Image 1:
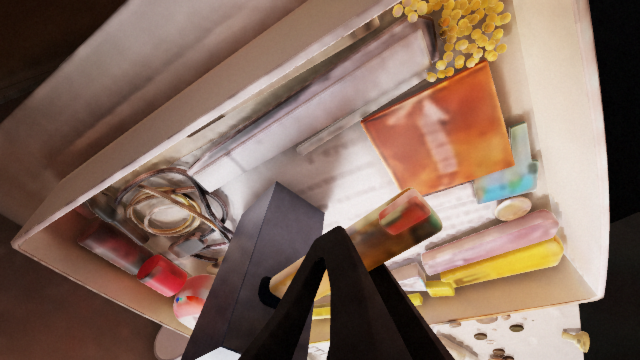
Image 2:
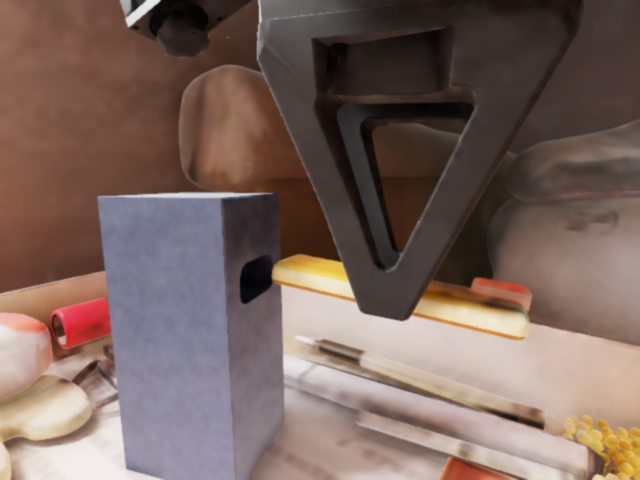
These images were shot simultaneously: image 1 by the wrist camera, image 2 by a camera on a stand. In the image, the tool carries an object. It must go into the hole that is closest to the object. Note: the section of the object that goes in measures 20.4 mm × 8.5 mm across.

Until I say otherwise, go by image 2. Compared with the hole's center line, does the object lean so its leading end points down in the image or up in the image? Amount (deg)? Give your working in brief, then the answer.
Leading end at [282, 267]
50 mm back along its center line: [427, 297]
If it were straight, that would be at [429, 276]
The difference has a component of 20.7 px down in the image
At about 3.22 px/mm, that's 20.7 / 3.22 = 6.4 mm
Its rear end leans asin(6.4 / 50) = 7° that way, so its leading end points up in the image
=> up, 7°
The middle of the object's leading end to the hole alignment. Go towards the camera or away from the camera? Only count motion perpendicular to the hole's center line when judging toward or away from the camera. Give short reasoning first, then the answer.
Image 2: leading end at [282, 267], hole at [257, 277]
Image 1: leading end at [283, 295], hole at [281, 297]
Let g be the gap along the axis, d the offset away from image 2's camera, and s the offset downward in image 2
s ≈ -4.2 mm
In image 2 it looks 8.4 mm out along the axis: 0.9 g + 0.44 d + 0.01 s = 8.4
In image 1 it looks 0.0 mm across the axis (down is positive): -0.88 d - 0.48 s = 0.0
Solving: g = 8.3 mm, d = 2.3 mm
=> towards
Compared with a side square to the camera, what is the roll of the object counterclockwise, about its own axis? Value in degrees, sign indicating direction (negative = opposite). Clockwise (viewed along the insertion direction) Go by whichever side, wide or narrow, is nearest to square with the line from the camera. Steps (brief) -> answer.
Across its leading end, its midline runs from [281, 276] to [283, 257]
Square to the camera, that would run from [280, 277] to [285, 257]
So it's rolled about 16° counterclockwise
=> 16
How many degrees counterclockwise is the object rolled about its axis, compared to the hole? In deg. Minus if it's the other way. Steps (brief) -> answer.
Across its leading end, its midline runs from [281, 276] to [283, 257]
Matched to the hole, that would run from [282, 276] to [283, 257]
So it's rolled about 2° clockwise
=> -2
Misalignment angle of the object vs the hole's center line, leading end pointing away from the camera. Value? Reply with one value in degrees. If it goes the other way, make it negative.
3
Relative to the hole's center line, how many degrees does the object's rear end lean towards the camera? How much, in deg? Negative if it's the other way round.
3
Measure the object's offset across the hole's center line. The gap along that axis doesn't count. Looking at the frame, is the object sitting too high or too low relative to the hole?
Too high
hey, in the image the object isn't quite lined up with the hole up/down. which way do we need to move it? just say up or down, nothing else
down
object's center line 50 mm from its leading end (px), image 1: [368, 244]
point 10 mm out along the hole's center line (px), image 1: [293, 290]
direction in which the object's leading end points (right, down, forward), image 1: [-0.71, 0.57, 0.42]
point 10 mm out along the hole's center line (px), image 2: [284, 279]
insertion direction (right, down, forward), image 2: [-0.96, -0.04, 0.28]
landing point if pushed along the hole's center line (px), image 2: [261, 265]
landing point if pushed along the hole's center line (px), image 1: [273, 301]
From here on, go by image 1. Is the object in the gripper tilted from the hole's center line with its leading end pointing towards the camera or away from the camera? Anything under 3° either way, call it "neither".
towards
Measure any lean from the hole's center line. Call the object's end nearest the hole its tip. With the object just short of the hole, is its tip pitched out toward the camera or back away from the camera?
Out toward the camera
